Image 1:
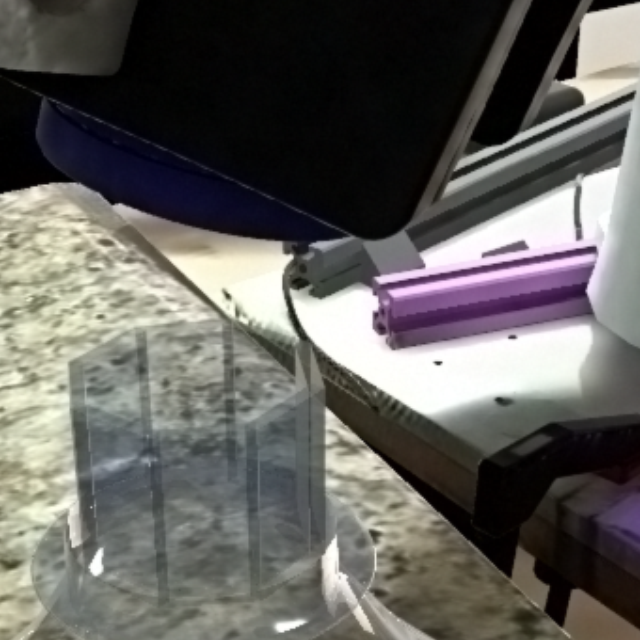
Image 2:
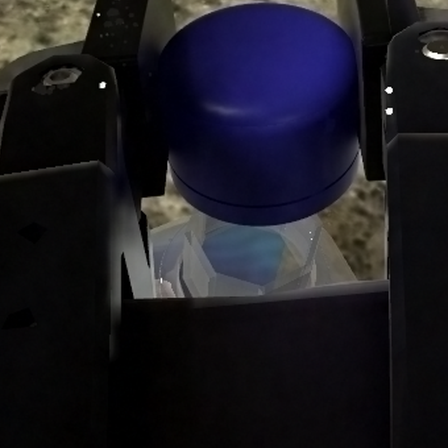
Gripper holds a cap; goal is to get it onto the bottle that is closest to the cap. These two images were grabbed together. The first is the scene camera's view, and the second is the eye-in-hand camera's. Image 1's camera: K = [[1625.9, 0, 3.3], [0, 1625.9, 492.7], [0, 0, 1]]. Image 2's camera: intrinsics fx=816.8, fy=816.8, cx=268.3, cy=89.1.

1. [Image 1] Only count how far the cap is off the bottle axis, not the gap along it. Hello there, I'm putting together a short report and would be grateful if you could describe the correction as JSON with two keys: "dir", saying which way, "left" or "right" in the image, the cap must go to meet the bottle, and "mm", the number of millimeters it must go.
{"dir": "left", "mm": 2.0}
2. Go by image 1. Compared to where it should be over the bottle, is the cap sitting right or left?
right
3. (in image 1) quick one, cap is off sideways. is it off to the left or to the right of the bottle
to the right
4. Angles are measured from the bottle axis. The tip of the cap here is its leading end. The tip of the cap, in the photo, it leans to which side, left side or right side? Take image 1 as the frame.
left
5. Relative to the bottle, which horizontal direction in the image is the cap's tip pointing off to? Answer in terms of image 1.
Left
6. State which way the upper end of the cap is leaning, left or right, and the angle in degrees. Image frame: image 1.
Right, 17 degrees
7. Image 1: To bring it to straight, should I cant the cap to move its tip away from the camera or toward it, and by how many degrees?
Tip away from the camera, 2°
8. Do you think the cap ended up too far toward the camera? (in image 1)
Yes
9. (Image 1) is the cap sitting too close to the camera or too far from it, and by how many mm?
too close to the camera, 0.8 mm
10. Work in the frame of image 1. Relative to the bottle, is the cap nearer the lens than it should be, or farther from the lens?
Nearer
